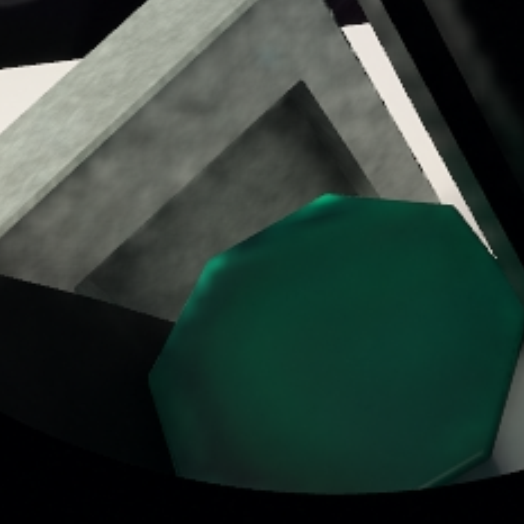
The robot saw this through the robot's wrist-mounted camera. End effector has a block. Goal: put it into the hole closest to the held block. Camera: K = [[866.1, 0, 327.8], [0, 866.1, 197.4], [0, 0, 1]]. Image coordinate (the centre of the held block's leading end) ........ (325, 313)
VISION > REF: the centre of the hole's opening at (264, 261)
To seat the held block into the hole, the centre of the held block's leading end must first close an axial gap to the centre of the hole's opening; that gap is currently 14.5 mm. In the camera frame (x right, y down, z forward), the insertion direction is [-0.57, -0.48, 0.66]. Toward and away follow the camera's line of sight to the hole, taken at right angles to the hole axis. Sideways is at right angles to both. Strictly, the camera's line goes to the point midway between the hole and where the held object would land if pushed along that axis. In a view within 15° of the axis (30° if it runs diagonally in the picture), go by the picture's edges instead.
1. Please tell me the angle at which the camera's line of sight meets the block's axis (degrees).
53
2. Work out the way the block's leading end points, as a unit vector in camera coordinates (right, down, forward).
[-0.37, -0.62, 0.69]
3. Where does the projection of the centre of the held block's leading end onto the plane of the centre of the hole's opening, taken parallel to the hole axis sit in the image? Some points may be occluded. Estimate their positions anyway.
(267, 255)
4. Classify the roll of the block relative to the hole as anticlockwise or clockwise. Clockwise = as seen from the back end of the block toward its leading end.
clockwise
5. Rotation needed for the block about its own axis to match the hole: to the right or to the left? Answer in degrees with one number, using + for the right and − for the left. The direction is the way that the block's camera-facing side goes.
-5
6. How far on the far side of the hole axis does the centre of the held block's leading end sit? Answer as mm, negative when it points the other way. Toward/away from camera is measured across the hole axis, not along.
0
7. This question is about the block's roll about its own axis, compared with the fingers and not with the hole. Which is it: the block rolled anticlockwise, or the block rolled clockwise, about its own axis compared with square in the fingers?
clockwise
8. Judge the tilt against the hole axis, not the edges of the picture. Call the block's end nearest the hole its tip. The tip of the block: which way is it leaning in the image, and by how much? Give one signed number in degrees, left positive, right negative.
-14°
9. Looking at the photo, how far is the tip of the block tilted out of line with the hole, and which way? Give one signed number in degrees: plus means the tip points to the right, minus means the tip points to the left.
14°
